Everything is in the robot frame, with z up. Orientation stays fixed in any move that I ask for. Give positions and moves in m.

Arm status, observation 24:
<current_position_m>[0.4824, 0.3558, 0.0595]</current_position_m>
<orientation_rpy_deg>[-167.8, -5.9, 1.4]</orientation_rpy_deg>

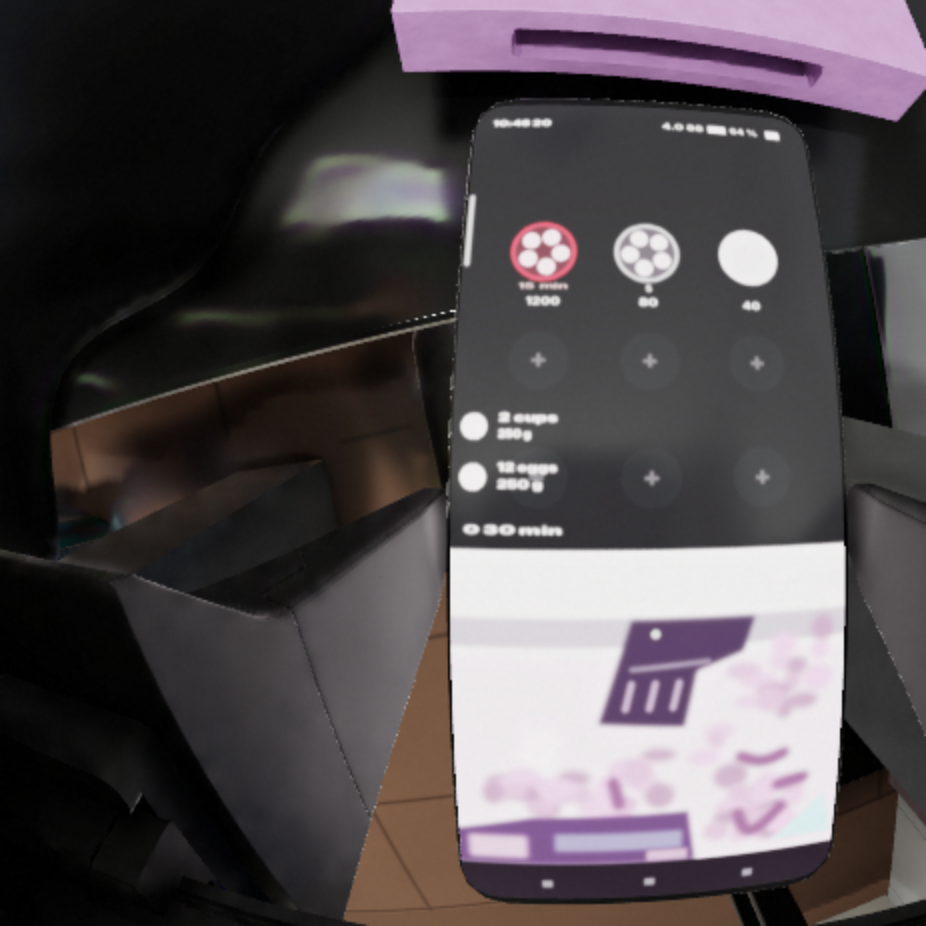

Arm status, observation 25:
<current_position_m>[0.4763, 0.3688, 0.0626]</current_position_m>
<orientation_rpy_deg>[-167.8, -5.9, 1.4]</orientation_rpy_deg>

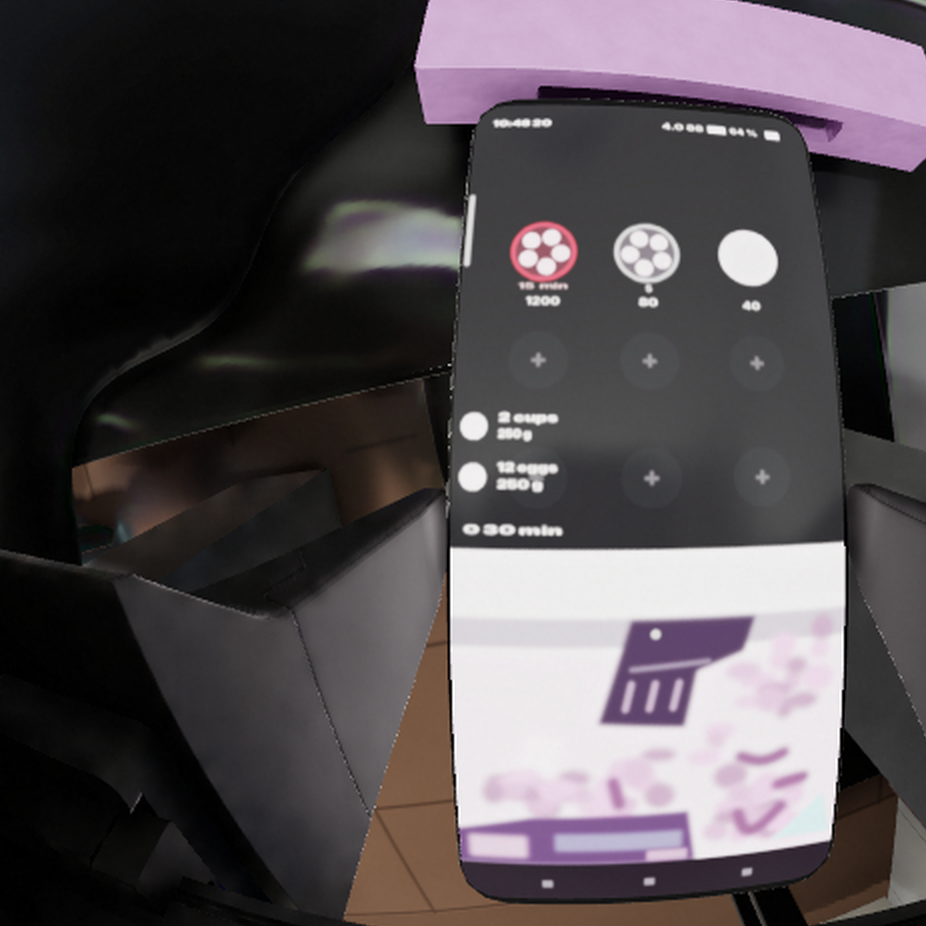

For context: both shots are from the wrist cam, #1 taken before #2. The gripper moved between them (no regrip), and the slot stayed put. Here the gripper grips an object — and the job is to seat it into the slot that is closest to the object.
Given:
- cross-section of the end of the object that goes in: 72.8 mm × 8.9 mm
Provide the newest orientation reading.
[-167.8, -5.9, 1.4]
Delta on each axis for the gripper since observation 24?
[-0.0061, 0.0130, 0.0031]
